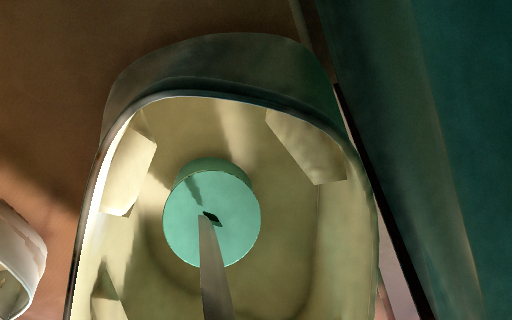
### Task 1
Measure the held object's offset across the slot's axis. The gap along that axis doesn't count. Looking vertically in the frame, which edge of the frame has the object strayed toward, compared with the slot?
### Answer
The top edge
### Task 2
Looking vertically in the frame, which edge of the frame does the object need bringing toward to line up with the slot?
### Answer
The bottom edge
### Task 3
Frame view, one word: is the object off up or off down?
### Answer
up
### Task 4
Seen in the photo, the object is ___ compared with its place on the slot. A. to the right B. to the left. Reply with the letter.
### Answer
B
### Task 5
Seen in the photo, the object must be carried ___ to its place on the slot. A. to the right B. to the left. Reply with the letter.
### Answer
A
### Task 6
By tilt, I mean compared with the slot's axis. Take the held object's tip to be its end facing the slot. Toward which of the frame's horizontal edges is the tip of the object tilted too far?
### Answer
Toward the top edge
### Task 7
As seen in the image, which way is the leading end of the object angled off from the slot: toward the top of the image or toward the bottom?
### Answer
top
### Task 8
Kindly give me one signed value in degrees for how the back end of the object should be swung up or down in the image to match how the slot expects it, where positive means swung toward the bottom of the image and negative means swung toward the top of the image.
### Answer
-8°
